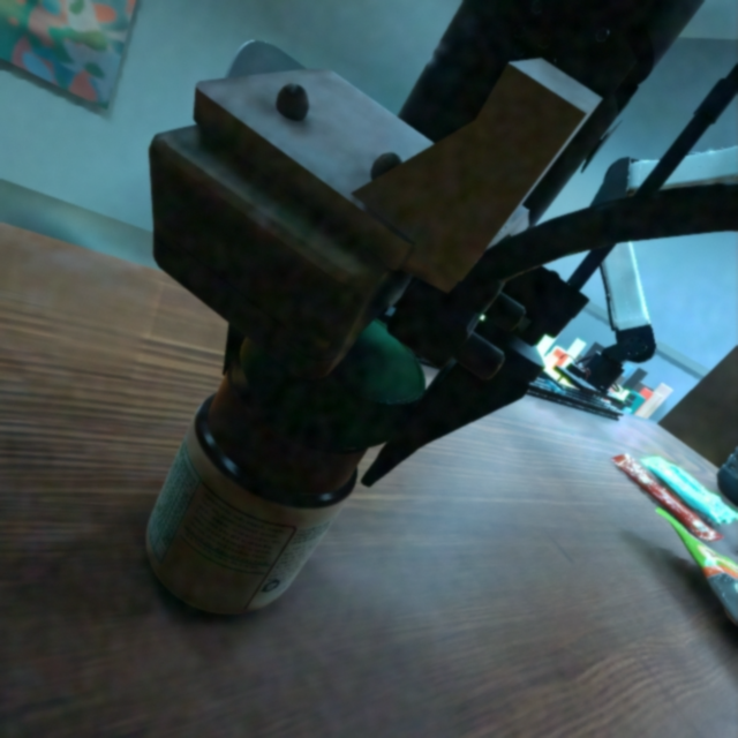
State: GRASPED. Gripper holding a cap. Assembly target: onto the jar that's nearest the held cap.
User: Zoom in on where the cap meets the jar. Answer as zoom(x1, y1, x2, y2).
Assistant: zoom(140, 230, 450, 540)
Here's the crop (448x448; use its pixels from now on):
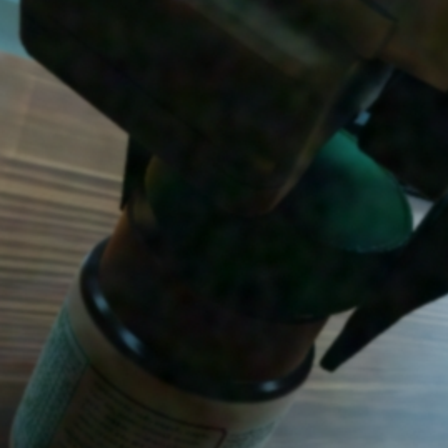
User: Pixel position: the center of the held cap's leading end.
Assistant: (267, 218)
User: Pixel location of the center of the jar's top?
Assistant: (239, 244)
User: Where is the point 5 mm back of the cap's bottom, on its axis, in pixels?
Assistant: (276, 204)
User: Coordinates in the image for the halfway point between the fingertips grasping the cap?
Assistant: (234, 276)
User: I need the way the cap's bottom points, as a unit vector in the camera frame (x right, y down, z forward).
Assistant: [-0.49, 0.74, 0.46]
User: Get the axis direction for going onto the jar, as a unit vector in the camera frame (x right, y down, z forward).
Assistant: [-0.48, 0.81, 0.34]
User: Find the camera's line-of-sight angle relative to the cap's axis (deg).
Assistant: 58°
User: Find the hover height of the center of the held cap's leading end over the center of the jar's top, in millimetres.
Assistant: 6 mm
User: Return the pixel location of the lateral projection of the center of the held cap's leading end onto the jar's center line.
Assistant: (249, 226)
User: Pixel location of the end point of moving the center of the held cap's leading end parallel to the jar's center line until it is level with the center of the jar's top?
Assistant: (258, 235)
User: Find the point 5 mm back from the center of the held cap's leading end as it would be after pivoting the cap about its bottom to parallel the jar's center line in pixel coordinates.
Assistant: (276, 203)
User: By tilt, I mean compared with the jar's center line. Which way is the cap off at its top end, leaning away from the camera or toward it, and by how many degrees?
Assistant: Toward the camera, 8°
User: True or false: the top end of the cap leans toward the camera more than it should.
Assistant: True
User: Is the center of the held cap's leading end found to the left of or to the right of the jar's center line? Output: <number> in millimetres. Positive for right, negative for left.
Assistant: +3
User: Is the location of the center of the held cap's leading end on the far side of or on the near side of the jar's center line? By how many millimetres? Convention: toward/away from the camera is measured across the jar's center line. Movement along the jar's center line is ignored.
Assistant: Far side, 10 mm
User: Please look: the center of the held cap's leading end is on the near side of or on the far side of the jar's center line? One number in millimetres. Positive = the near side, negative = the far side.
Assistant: -10
